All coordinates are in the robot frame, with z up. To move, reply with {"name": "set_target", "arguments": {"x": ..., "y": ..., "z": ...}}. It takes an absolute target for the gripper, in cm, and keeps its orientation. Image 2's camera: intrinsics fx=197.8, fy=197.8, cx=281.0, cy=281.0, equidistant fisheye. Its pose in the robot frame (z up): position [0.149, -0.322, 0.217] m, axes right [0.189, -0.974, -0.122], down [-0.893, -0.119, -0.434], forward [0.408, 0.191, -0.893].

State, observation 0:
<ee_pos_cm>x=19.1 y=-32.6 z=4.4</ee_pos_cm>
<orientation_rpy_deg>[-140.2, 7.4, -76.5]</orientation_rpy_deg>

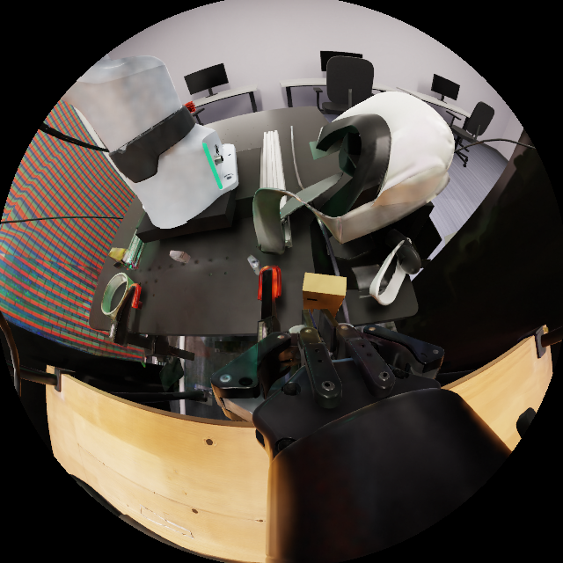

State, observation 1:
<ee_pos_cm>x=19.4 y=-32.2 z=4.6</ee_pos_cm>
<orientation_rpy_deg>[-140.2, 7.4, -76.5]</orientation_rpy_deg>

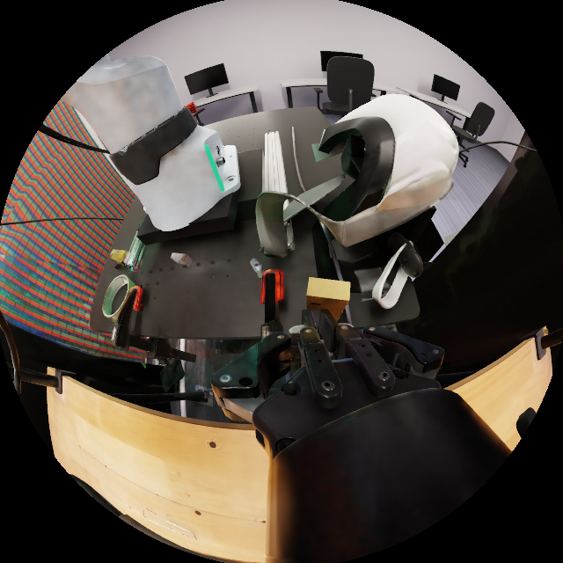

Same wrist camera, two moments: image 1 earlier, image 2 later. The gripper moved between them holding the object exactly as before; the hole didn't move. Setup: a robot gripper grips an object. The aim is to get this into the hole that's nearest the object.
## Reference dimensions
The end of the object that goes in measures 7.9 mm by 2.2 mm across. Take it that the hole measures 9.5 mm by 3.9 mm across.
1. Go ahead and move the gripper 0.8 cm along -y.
{"name": "set_target", "arguments": {"x": 19.4, "y": -33.0, "z": 4.6}}

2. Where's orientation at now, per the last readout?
[-140.2, 7.4, -76.5]

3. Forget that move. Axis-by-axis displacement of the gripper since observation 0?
x=0.3 y=0.4 z=0.2

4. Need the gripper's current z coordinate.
4.6 cm
